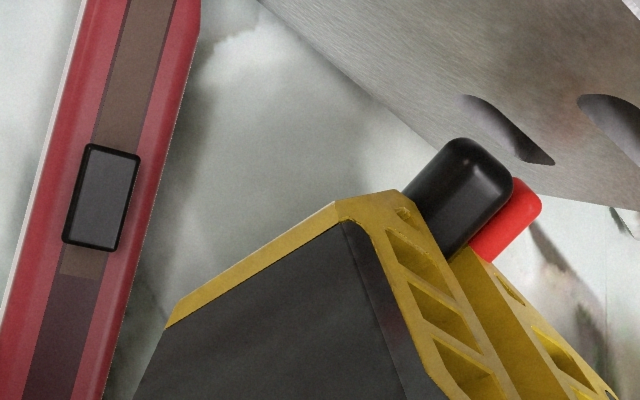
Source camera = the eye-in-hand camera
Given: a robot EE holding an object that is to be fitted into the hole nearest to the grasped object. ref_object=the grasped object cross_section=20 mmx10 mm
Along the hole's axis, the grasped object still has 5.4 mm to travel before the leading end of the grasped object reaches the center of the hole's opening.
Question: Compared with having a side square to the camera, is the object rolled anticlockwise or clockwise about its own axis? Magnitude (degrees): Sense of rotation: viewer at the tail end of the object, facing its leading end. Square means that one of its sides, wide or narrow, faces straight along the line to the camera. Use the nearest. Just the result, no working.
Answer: Clockwise, 33.9°
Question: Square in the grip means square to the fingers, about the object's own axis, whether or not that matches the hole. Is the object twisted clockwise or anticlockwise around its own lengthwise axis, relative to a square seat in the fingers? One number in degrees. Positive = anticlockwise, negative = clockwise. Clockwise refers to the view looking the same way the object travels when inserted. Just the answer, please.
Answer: 5.5
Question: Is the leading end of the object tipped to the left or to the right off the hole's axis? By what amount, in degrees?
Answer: Right, 12.8°
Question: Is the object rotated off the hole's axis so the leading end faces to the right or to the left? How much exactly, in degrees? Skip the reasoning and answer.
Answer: Right, 12.8°
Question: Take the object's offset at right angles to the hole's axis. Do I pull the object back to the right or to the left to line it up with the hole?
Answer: left
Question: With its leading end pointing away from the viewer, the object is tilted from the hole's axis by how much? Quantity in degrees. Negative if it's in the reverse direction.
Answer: -19.2
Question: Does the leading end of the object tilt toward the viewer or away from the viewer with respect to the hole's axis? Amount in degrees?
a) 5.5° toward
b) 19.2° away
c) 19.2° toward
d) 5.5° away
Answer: c
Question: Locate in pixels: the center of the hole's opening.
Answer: (502, 130)
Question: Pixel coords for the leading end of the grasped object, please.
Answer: (505, 166)
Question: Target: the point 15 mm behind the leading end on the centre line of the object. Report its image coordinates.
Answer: (444, 229)
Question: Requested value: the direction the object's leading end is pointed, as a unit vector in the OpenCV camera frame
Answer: [0.65, -0.72, -0.23]
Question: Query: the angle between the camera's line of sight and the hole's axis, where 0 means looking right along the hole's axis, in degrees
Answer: 71.3°
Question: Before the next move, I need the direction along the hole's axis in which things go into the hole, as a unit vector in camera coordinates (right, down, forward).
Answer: [0.54, -0.84, 0.13]
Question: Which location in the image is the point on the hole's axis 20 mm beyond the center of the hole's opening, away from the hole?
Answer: (442, 228)
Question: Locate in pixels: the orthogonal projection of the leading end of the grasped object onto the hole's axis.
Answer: (486, 156)
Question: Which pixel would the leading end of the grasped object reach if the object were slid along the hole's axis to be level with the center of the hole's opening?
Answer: (521, 140)
